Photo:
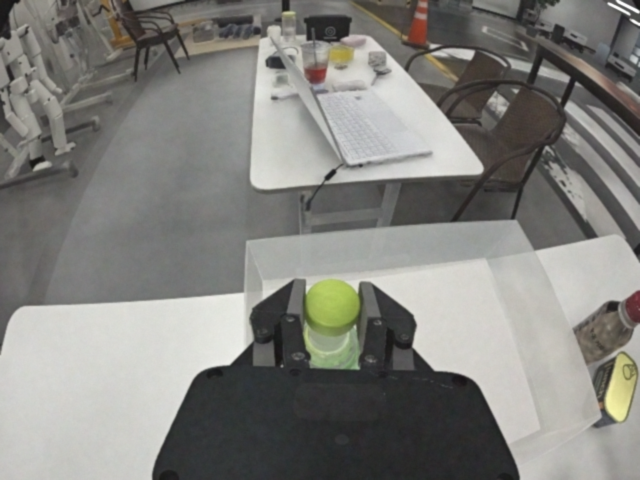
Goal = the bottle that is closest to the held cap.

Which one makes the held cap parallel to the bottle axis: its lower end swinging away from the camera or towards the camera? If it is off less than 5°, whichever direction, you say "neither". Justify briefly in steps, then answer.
If it were straight, the held cap would be seen about 25° from end-on
It's seen about 26° from end-on
Its back end leans 26 - 25 = 1° away from the camera, so its lower end points towards the camera
=> neither
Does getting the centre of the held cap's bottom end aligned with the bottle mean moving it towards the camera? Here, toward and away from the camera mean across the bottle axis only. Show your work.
Lower end at [331, 312], bottle at [328, 327]
Gap along the axis ≈ 30.2 mm
Pushed straight on, it lands at [328, 331]
Its miss has a component of 4.1 px towards the camera
Scale that way ≈ 1.44 px/mm
Offset = 4.1 / 1.44 = 2.8 mm
=> No
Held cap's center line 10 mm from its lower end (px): [332, 303]
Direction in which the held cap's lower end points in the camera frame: [-0.02, 0.63, 0.78]
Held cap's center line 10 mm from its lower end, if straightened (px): [332, 303]
